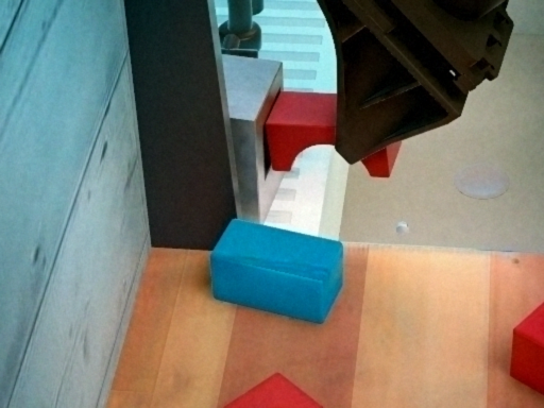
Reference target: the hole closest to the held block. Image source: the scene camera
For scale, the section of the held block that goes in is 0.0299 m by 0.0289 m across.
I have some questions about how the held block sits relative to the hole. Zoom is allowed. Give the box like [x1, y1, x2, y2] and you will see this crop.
[160, 70, 350, 260]
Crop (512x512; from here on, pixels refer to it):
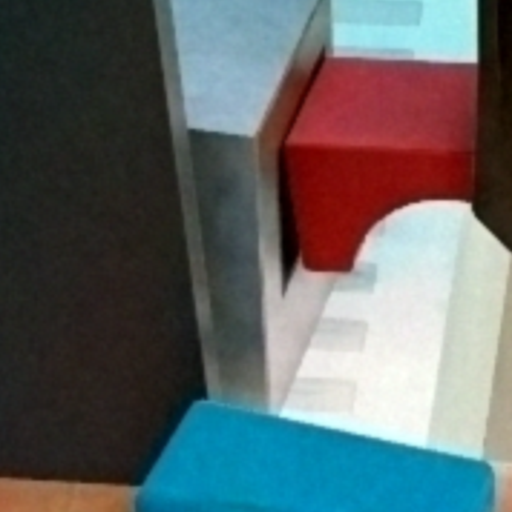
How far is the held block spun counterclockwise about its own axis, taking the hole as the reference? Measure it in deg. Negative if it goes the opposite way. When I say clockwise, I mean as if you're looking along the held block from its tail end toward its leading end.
-1
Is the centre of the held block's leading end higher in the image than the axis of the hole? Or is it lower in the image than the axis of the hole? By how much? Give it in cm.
0.17 cm higher
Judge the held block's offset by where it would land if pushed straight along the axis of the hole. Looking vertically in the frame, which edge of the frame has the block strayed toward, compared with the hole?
The top edge
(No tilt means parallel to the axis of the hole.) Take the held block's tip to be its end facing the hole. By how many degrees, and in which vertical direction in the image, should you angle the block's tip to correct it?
5° up
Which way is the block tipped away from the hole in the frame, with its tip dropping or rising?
dropping
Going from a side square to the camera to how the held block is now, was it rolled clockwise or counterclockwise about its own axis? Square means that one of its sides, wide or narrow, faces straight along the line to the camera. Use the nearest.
Counterclockwise
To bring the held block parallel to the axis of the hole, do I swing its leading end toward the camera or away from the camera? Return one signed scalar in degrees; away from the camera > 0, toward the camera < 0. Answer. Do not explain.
-4
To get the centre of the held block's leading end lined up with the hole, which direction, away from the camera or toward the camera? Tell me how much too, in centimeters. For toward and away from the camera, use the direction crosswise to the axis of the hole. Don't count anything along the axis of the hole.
Unclear from this view: somewhere between 0.10 cm toward and 0.90 cm away. A closer look or another angle would help.
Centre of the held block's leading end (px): [313, 162]
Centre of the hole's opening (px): [303, 170]
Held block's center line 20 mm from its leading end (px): [418, 167]
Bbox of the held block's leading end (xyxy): [281, 53, 344, 272]
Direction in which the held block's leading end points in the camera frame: [-0.95, -0.06, 0.29]
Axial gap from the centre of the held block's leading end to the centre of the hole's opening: 0.20 cm
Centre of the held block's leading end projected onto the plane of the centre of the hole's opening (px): [303, 161]
